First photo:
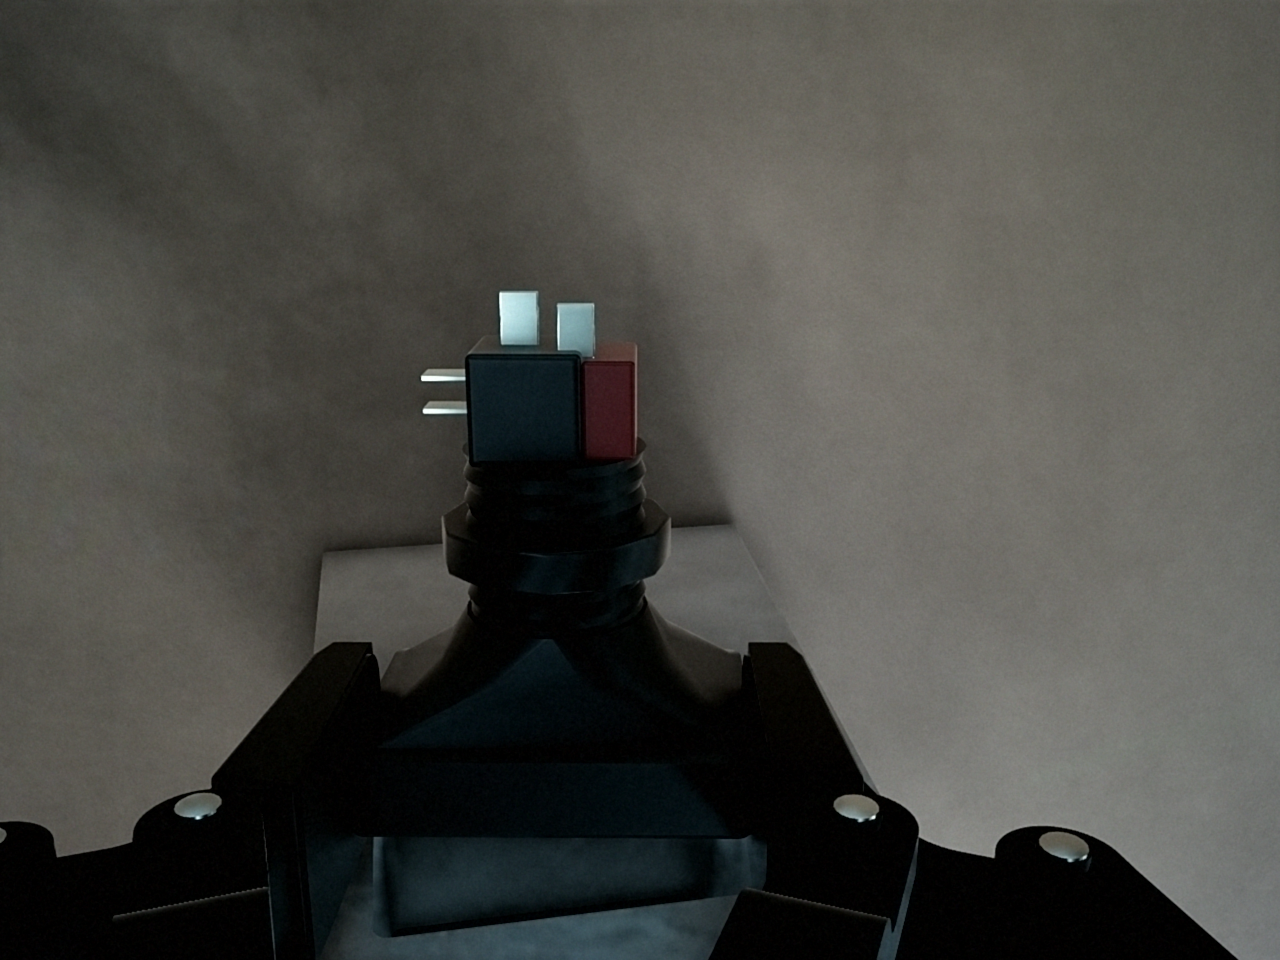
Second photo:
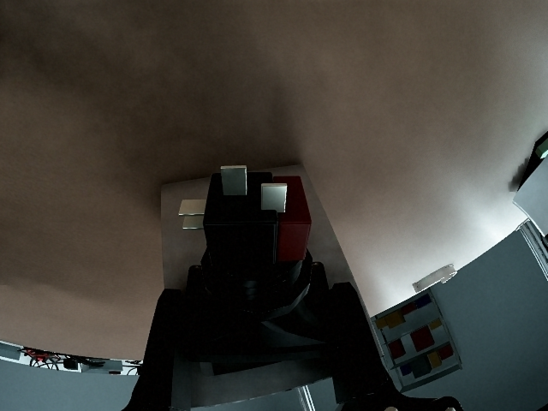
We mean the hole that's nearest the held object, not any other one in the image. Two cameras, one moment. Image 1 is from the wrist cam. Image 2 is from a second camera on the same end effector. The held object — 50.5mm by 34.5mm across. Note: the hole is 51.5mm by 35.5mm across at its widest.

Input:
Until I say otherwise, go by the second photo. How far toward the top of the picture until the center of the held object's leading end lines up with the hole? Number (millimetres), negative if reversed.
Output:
0.4
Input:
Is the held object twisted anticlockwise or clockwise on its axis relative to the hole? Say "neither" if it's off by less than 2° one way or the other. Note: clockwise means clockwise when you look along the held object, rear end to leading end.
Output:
clockwise
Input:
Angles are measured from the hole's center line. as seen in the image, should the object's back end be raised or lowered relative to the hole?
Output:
it should be lowered.
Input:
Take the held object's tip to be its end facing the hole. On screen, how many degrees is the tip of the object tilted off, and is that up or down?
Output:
11°, down
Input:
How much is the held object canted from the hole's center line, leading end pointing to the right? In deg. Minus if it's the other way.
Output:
2
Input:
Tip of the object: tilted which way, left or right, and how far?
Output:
2° to the right
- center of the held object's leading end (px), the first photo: (561, 771)
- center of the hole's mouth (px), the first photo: (562, 818)
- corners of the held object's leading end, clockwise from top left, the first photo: (401, 713), (738, 714), (757, 842), (344, 840)
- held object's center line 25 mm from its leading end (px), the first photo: (557, 598)
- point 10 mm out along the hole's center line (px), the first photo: (562, 761)
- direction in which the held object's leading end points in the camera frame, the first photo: [0.00, 0.96, 0.26]
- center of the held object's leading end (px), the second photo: (258, 318)
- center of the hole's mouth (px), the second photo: (258, 322)
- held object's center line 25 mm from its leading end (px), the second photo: (257, 283)
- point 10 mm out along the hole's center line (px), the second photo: (258, 316)
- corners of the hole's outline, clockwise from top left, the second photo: (188, 293), (305, 269), (332, 346), (202, 377)
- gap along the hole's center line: 8.6 mm
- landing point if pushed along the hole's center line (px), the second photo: (257, 323)
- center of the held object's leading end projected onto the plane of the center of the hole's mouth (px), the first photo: (561, 820)
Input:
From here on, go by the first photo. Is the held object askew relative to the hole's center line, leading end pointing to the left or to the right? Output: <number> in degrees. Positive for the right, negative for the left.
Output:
1
